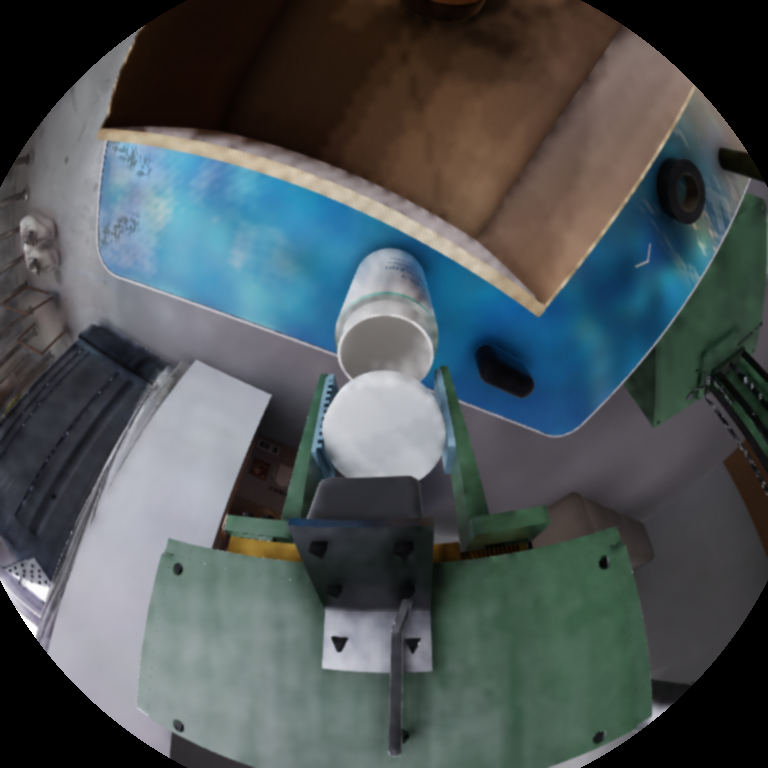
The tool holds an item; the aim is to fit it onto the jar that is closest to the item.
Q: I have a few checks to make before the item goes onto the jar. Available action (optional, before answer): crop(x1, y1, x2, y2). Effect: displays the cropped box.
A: crop(280, 260, 530, 510)
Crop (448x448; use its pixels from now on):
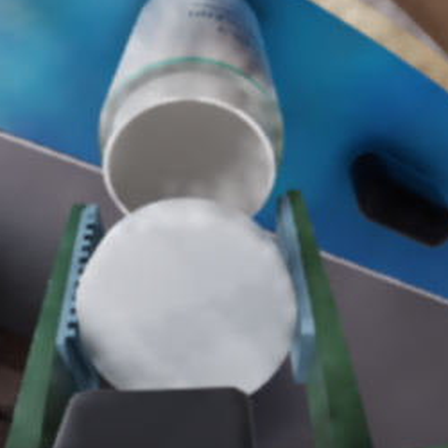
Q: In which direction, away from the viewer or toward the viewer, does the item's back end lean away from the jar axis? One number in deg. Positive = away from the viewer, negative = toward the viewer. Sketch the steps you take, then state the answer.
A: If it were straight, the item would be seen about 47° from end-on
It's seen about 23° from end-on
Its back end leans 47 - 23 = 24° toward the viewer, so its leading end points away from the viewer
Answer: -24
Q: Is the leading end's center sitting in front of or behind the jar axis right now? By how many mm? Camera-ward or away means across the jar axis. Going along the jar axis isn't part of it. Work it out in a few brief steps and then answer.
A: Leading end at (187, 295), jar at (188, 173)
Gap along the axis ≈ 18.6 mm
Pushed straight on, it lands at (190, 245)
Its miss has a component of 71.9 px away from the viewer
Scale that way ≈ 3.01 px/mm
Offset = 71.9 / 3.01 = 23.9 mm
Answer: 23.9 mm behind
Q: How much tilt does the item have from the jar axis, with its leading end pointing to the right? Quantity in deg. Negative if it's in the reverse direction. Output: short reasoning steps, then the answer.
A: Leading end at (187, 295)
10 mm back along its center line: (186, 312)
If it were straight, that would be at (186, 326)
The difference has a component of 1.0 px to the left
At about 4.26 px/mm, that's 1.0 / 4.26 = 0.2 mm
Its back end leans asin(0.2 / 10) = 1° that way, so its leading end points to the right
Answer: 1
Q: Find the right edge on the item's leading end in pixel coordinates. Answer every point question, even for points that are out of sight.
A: (287, 300)
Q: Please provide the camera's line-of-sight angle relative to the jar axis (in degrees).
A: 34
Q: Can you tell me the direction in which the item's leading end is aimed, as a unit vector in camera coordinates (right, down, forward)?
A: [0.04, -0.26, 0.96]
